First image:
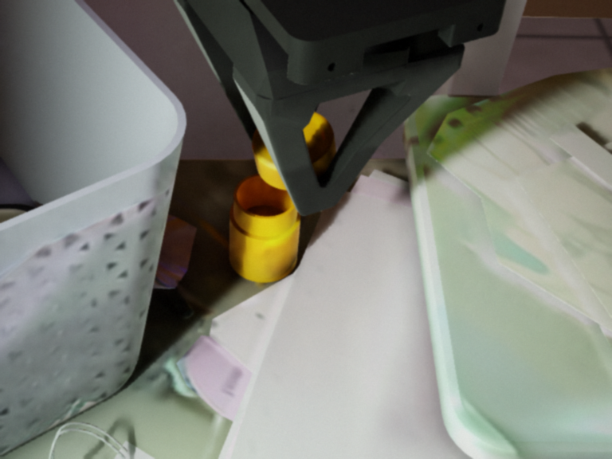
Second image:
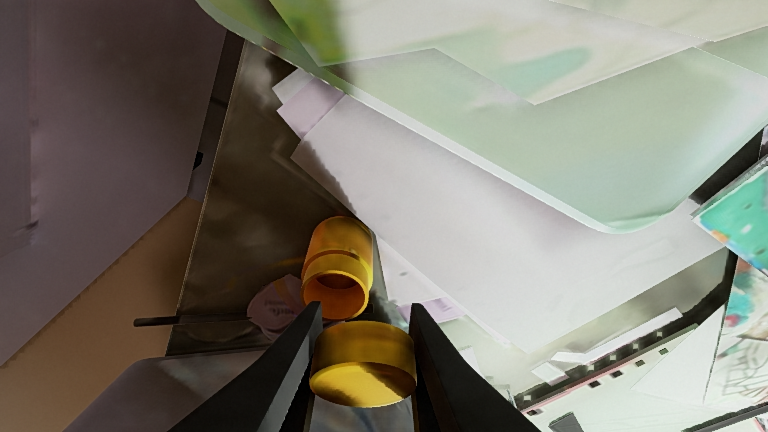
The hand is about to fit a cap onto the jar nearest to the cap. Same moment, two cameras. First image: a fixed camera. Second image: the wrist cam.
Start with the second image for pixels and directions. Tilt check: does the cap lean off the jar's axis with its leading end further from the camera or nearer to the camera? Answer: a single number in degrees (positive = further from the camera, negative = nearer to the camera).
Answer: -12
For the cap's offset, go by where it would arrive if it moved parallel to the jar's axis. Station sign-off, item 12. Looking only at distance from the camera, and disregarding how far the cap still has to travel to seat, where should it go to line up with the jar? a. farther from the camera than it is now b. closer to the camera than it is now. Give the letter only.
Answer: a
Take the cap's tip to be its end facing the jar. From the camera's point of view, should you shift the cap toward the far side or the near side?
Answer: The far side
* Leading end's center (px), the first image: (296, 159)
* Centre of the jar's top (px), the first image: (266, 195)
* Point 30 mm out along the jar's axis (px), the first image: (269, 135)
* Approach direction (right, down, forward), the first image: [-0.06, 0.68, 0.73]
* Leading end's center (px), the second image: (364, 347)
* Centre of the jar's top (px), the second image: (334, 297)
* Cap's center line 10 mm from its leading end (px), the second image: (363, 383)
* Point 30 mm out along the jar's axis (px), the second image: (323, 371)
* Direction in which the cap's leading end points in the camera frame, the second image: [-0.01, -0.66, 0.75]
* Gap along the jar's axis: 2.63 cm
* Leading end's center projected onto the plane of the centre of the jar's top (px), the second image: (366, 286)
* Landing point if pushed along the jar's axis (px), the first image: (292, 211)
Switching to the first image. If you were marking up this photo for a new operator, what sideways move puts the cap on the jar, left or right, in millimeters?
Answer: Left, 10.2 mm
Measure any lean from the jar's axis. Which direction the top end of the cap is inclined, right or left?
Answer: It is inclined to the left.
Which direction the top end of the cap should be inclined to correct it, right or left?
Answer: It should be inclined to the right.
